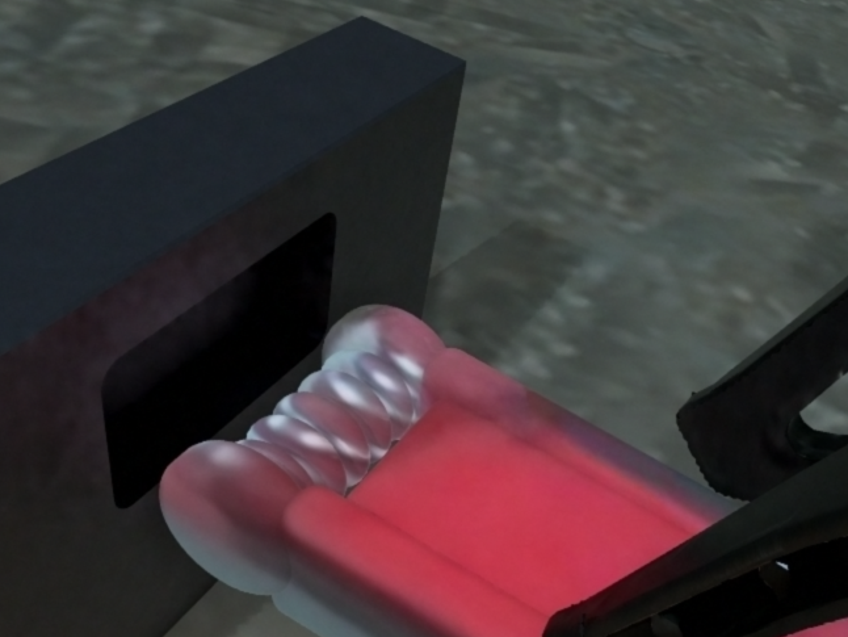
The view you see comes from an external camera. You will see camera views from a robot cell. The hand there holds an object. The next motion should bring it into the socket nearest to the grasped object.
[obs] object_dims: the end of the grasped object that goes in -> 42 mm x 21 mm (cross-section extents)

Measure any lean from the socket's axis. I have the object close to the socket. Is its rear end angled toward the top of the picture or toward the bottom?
Bottom
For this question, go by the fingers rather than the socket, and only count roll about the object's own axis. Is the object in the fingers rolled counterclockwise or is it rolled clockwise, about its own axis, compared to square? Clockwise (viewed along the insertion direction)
counterclockwise
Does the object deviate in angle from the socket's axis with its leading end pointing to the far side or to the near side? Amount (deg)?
near side, 2°
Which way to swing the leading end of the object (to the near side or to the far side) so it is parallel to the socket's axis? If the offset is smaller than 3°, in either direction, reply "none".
none
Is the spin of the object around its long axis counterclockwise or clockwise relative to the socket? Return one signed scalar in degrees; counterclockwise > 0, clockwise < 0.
1
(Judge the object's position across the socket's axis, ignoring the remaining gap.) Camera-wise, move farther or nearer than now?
Nearer
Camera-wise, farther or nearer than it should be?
Farther
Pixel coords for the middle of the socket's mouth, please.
x=233, y=352
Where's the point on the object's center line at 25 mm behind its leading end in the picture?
x=412, y=493
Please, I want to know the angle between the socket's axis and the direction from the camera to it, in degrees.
63°
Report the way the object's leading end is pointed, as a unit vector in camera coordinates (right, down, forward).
[-0.86, -0.49, 0.13]
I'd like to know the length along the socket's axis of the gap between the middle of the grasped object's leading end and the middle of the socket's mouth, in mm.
3 mm
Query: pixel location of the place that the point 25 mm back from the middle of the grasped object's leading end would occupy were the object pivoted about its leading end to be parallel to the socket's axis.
x=415, y=485
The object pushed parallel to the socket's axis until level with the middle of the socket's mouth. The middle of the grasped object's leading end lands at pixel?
x=240, y=393
